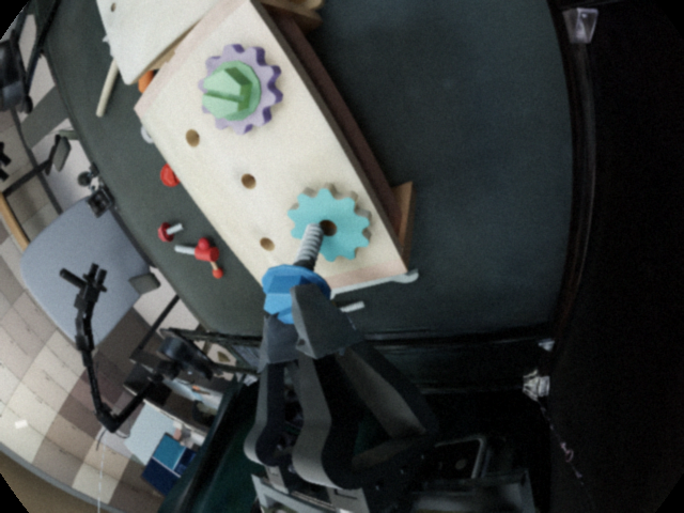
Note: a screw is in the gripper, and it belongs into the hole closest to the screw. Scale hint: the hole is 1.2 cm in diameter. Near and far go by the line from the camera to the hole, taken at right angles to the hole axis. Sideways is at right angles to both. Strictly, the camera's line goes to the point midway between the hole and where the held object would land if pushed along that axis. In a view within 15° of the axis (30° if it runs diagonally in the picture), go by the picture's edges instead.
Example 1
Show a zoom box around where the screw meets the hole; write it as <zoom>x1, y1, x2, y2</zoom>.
<zoom>240, 190, 350, 300</zoom>
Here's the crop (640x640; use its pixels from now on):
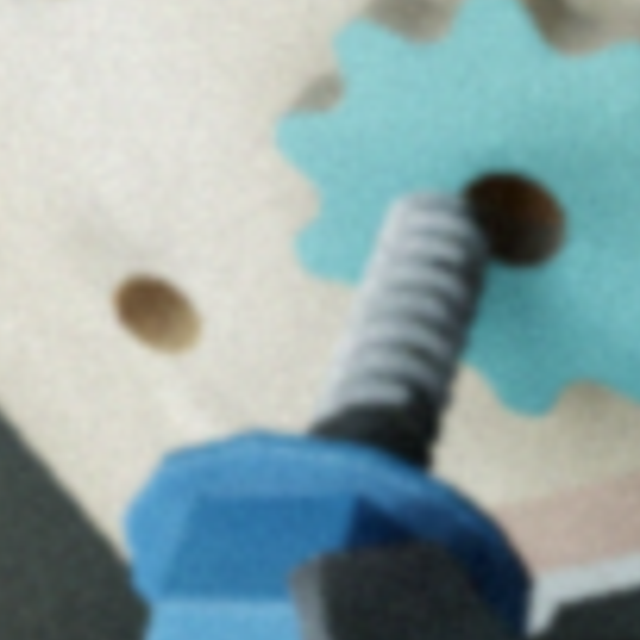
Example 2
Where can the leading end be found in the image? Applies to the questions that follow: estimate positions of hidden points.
(436, 228)
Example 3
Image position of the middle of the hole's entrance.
(511, 221)
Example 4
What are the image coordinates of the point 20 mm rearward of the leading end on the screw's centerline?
(390, 361)
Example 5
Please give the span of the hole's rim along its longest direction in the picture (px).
116 px
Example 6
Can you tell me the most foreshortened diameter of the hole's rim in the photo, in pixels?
90 px
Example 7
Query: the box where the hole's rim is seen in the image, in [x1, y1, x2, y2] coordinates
[456, 173, 567, 268]
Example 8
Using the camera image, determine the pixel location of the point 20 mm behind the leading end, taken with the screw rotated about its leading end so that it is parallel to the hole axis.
(365, 346)
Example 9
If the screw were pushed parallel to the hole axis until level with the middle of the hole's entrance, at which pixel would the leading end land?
(450, 205)
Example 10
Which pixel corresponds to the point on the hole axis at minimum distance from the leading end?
(498, 244)
